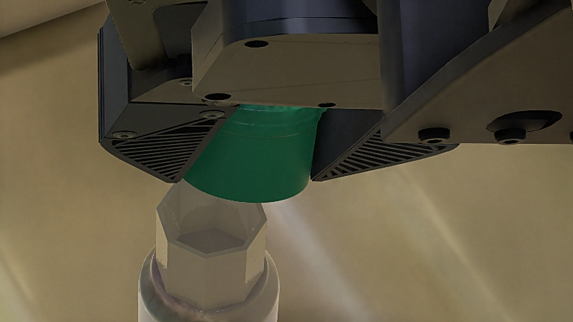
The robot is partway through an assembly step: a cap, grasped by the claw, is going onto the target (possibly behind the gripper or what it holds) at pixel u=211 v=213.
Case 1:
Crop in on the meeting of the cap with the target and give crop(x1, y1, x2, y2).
crop(120, 20, 400, 300)
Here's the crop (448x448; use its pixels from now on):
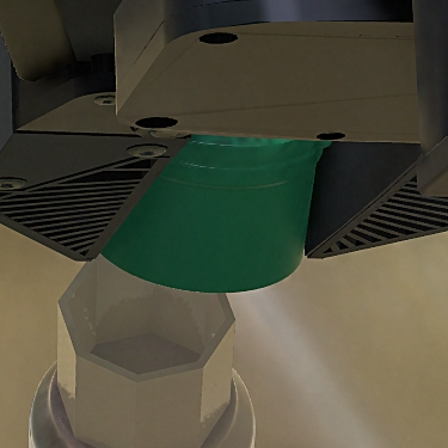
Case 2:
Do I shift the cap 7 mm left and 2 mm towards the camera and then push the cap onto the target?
Not yet. Swing the cap's back end 4.3 degrees left and 24.1 degrees towards the camera, pivoting on its lower end. Then make that move, and slide it straight on.
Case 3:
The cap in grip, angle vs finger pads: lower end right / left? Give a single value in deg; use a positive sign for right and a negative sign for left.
-0.1
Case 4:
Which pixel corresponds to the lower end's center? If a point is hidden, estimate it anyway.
(196, 241)
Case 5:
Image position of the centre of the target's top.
(146, 310)
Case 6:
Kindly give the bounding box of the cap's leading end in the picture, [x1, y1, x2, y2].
[88, 191, 303, 294]
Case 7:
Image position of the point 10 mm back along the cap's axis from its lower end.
(203, 184)
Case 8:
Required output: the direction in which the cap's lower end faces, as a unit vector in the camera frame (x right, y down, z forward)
[-0.13, 0.88, 0.46]
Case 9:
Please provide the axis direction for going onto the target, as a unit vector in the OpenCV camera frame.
[-0.05, 0.62, 0.78]
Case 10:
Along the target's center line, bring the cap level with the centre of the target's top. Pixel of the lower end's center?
(192, 302)
